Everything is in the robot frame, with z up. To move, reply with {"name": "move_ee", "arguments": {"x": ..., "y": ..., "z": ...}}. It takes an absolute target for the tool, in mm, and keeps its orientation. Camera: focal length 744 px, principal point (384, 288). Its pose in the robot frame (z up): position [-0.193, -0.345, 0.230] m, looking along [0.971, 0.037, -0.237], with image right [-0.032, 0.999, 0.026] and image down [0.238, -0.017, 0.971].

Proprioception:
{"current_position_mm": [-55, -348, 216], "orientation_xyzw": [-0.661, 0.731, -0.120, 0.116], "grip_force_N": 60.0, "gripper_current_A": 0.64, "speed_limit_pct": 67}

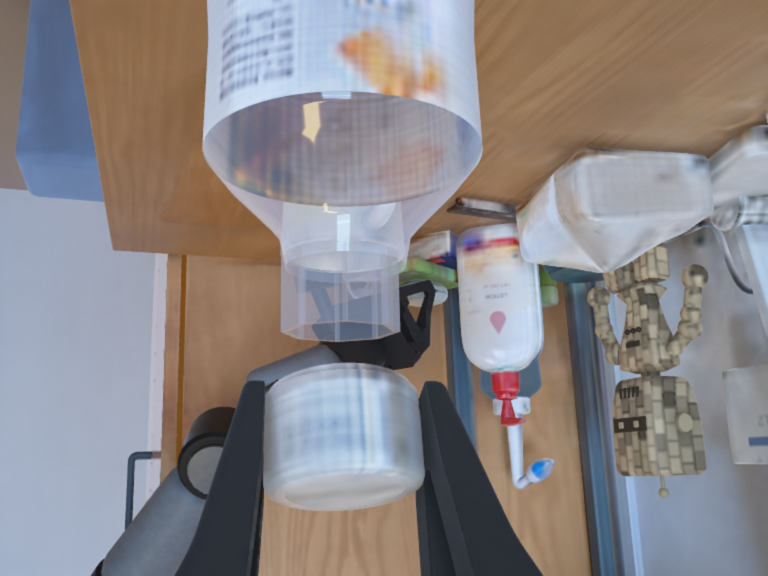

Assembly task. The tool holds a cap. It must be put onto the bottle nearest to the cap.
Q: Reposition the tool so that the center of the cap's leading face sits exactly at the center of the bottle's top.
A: {"name": "move_ee", "arguments": {"x": -49, "y": -348, "z": 203}}
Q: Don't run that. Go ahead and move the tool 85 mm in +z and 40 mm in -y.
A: {"name": "move_ee", "arguments": {"x": -55, "y": -388, "z": 301}}
